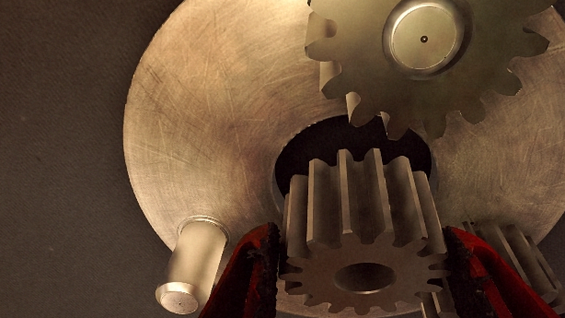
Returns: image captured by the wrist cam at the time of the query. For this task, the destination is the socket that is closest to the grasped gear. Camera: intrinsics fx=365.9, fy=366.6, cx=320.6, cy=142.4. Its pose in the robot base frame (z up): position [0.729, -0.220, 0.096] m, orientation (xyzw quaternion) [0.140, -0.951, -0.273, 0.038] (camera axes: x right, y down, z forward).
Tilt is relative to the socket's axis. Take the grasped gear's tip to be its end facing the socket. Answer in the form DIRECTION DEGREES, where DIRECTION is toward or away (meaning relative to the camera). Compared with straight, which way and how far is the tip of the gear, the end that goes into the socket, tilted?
toward 10.4
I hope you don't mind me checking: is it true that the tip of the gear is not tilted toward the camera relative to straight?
No
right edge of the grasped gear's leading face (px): x=430, y=192
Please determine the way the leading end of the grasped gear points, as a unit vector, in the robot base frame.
[0.06, -0.17, -0.98]
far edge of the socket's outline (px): x=361, y=245
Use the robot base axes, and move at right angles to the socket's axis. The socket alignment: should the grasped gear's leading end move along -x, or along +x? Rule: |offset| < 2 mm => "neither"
neither
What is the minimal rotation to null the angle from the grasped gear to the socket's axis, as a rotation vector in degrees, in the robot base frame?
[10, 3, 0]
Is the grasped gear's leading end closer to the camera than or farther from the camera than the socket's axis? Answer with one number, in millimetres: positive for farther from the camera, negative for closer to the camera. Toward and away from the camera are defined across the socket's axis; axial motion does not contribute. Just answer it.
0
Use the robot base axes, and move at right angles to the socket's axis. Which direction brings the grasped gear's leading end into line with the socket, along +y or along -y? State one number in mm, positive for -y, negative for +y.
0
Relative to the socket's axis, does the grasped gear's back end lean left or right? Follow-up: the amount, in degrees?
1.2° left
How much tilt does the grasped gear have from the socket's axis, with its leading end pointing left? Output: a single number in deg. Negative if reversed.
-1.2
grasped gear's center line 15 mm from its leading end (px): x=361, y=243
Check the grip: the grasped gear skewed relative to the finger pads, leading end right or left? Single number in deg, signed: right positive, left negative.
+0.4
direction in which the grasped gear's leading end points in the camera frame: [0.00, -0.68, 0.74]
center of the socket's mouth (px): x=354, y=188
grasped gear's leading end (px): x=357, y=198
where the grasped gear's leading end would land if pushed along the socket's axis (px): x=355, y=188
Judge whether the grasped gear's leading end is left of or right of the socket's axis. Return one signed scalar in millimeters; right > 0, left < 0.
0
